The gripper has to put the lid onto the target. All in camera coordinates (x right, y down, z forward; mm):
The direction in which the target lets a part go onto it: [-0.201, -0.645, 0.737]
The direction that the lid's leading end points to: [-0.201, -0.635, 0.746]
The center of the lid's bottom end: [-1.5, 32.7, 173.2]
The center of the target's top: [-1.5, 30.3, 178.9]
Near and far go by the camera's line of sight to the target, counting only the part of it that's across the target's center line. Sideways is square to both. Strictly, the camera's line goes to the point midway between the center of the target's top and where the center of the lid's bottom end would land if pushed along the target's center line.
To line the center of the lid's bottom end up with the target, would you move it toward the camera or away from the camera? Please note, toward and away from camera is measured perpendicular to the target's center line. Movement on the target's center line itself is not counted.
Away
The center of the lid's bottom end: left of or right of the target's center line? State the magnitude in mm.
Left, 1 mm
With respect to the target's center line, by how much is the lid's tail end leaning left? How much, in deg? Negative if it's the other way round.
0
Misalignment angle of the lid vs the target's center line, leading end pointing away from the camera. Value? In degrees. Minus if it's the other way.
1
